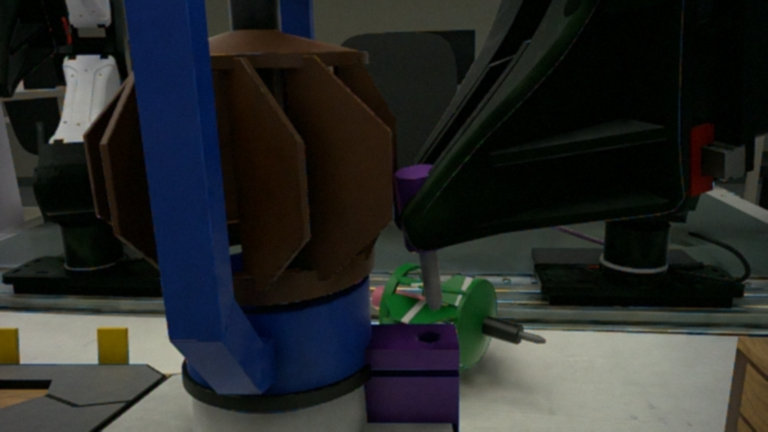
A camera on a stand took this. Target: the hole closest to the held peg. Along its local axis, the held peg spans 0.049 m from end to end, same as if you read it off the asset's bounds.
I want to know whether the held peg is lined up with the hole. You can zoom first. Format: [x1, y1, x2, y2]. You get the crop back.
[350, 240, 520, 410]
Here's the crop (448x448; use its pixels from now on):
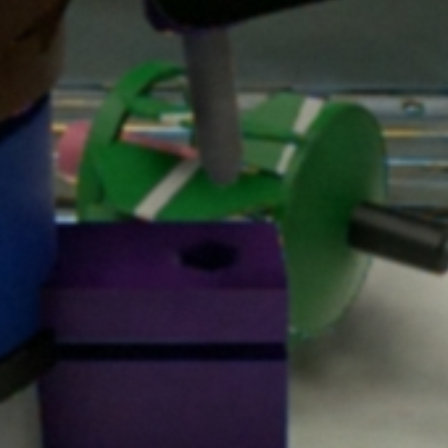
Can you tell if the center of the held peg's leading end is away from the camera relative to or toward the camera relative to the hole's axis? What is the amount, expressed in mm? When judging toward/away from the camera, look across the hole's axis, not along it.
toward, 1.6 mm
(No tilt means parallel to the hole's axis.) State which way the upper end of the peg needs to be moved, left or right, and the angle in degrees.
Right, 6 degrees
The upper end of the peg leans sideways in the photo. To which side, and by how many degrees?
Left, 6°
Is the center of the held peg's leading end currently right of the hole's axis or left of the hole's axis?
right
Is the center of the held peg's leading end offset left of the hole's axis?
no
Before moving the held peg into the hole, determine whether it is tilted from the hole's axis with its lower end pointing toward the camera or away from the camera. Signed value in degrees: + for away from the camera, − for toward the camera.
6
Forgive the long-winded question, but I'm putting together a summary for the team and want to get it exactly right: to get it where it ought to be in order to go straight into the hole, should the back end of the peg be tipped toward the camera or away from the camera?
Away
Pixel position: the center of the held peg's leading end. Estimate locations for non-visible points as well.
(224, 180)
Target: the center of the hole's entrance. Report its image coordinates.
(207, 253)
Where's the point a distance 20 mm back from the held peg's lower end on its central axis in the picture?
(206, 40)
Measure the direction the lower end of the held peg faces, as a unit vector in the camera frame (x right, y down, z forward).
[0.14, 0.93, 0.34]
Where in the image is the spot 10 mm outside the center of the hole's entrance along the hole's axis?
(207, 183)
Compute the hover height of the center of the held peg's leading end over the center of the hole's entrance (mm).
11.1 mm
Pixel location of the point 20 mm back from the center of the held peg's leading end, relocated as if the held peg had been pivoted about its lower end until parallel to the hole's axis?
(224, 33)
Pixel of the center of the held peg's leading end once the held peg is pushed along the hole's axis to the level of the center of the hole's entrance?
(224, 258)
